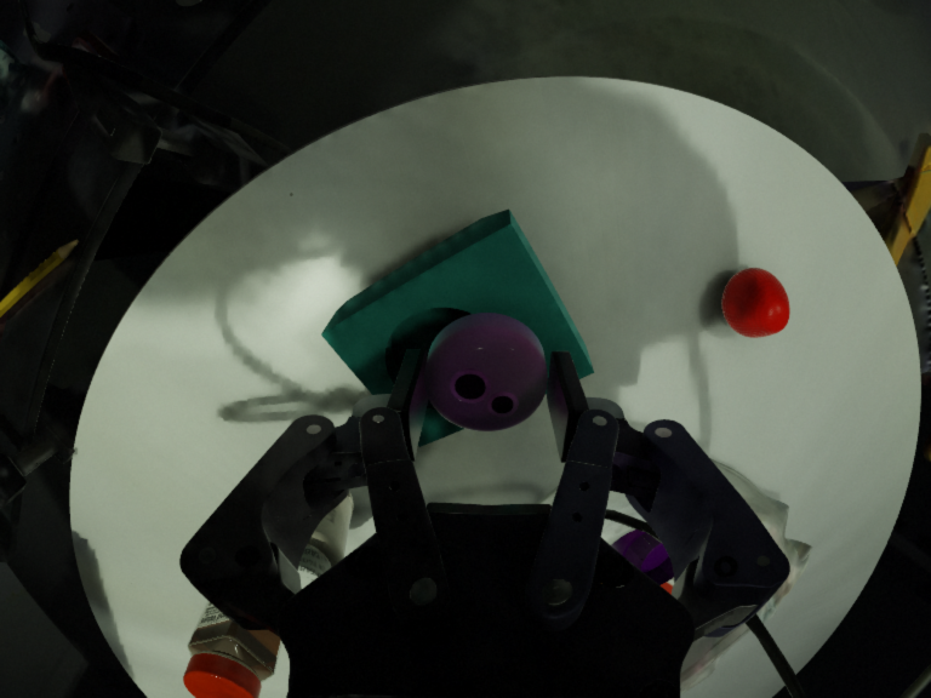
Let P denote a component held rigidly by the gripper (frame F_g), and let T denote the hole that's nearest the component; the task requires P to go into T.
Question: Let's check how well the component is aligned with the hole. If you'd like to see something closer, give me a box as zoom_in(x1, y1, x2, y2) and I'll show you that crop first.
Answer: zoom_in(270, 170, 620, 520)
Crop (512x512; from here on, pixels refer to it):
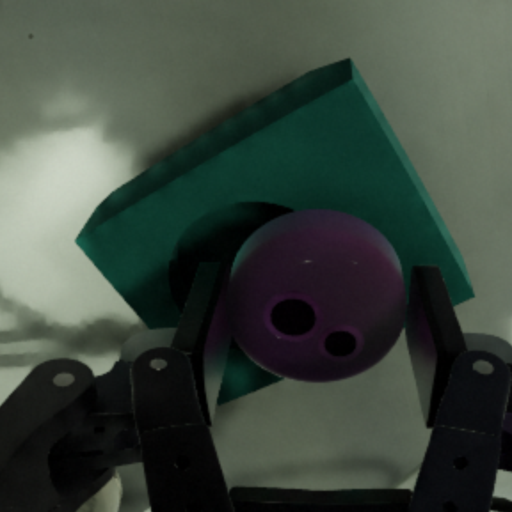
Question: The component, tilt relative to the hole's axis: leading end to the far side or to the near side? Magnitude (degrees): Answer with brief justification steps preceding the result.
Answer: If it were straight, the component would be seen about 34° from end-on
It's seen about 33° from end-on
Its back end leans 34 - 33 = 1° to the near side, so its leading end points to the far side
Answer: 1° to the far side
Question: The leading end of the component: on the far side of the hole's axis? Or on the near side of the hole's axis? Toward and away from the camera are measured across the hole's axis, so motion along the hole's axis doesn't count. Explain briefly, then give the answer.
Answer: Leading end at (315, 284), hole at (256, 283)
Gap along the axis ≈ 9.1 mm
Pushed straight in, it lands at (316, 266)
Its miss has a component of 23.7 px to the near side
Scale that way ≈ 3.02 px/mm
Offset = 23.7 / 3.02 = 7.8 mm
Answer: near side
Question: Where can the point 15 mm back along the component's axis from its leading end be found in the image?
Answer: (315, 318)
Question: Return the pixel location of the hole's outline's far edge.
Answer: (250, 352)
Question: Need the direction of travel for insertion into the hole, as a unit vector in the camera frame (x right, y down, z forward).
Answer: [0.06, -0.53, 0.84]
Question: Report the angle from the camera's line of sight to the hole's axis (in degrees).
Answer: 35
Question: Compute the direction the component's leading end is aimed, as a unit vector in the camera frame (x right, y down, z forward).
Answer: [0.05, -0.52, 0.85]
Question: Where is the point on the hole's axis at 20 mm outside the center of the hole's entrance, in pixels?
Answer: (248, 327)
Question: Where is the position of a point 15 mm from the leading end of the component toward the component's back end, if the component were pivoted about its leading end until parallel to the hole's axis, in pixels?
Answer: (314, 319)
